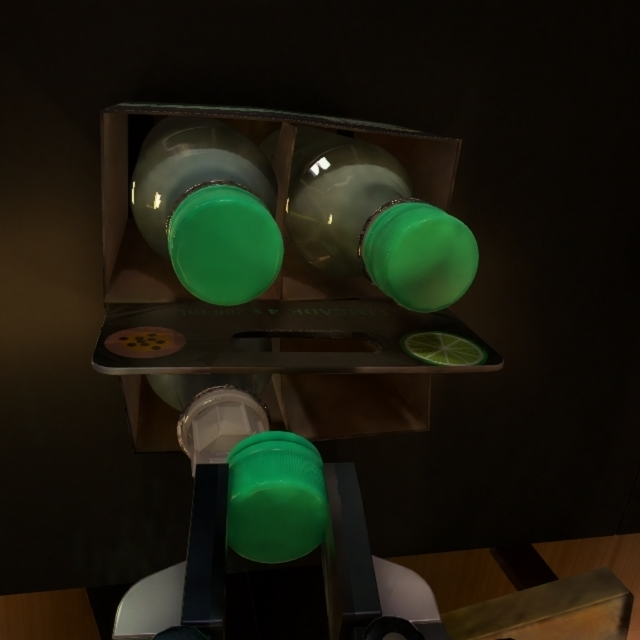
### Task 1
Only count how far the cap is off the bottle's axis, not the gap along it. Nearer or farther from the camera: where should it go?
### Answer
farther
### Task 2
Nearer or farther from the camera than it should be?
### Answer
nearer
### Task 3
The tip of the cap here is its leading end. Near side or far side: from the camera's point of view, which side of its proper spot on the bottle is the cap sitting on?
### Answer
Near side
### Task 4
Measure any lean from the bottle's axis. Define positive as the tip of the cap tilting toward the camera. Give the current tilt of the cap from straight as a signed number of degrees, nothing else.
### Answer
4
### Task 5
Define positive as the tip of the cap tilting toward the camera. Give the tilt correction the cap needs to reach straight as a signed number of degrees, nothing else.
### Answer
-4
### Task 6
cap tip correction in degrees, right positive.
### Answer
-8
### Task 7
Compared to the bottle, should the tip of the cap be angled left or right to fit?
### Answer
Left.
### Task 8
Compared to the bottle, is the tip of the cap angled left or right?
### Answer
Right.
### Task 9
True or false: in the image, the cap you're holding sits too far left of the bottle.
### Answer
False
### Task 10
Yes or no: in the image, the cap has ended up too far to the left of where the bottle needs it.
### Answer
No
